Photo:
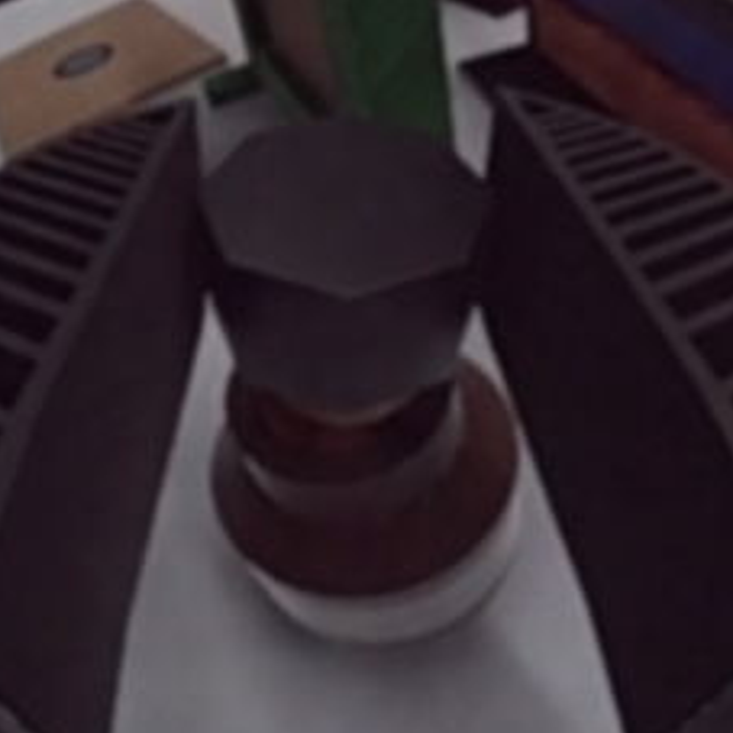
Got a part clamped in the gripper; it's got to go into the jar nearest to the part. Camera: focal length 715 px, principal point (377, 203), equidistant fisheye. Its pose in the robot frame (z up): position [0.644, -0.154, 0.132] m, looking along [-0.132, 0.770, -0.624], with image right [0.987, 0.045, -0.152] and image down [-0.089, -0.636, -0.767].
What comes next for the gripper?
Swing the part's back end 11° to the left, pivoting on its leading end. Shift the part 2 mm to the left and 4 mm away from the viewer. Then slide it straight in.
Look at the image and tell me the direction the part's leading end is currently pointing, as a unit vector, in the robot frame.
[-0.18, -0.04, -0.98]
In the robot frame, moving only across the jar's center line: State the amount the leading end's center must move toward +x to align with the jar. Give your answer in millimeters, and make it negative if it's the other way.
-3
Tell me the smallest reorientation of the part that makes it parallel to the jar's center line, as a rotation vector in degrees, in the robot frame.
[3, -10, 0]
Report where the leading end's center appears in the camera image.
(344, 367)
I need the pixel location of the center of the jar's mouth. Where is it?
(336, 381)
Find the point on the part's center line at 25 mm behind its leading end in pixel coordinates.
(344, 218)
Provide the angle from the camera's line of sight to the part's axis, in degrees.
40°
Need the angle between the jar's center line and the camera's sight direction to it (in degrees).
38°
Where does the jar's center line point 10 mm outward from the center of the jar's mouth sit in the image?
(321, 336)
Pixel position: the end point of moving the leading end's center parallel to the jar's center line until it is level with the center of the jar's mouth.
(354, 399)
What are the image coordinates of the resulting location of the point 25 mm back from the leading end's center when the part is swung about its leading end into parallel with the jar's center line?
(302, 225)
